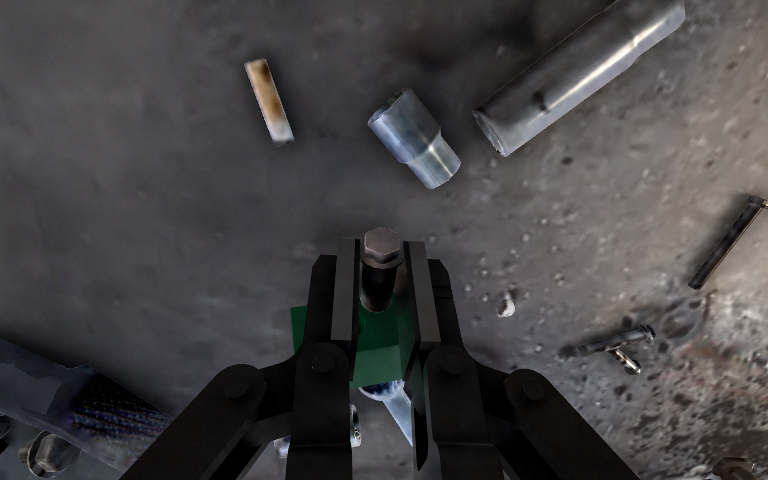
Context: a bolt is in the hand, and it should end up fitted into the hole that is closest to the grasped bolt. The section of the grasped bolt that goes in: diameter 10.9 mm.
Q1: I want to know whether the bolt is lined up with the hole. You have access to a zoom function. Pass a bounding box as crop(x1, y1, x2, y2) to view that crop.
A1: crop(290, 220, 460, 390)
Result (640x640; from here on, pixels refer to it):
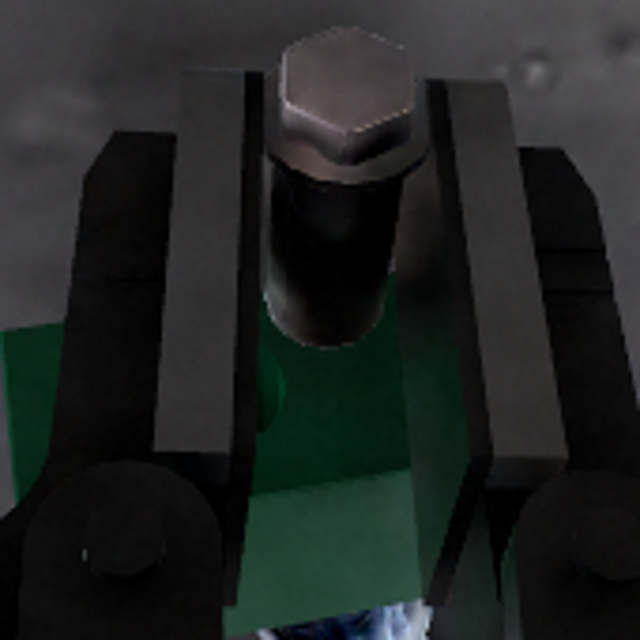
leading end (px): (324, 299)
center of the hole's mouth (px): (219, 387)
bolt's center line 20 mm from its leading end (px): (340, 159)
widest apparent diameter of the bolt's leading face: 120 px
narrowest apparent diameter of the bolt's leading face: 97 px
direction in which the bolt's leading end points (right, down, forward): [-0.08, 0.68, 0.73]
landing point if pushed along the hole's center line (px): (316, 375)
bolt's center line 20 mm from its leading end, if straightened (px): (340, 169)

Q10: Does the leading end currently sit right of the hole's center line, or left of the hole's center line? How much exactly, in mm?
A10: 9.4 mm right

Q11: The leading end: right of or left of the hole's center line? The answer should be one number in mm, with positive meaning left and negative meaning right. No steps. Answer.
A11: -9.4

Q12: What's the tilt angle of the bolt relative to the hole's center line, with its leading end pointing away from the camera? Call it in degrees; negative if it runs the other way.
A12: -3

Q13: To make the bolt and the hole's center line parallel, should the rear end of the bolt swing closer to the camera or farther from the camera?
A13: closer
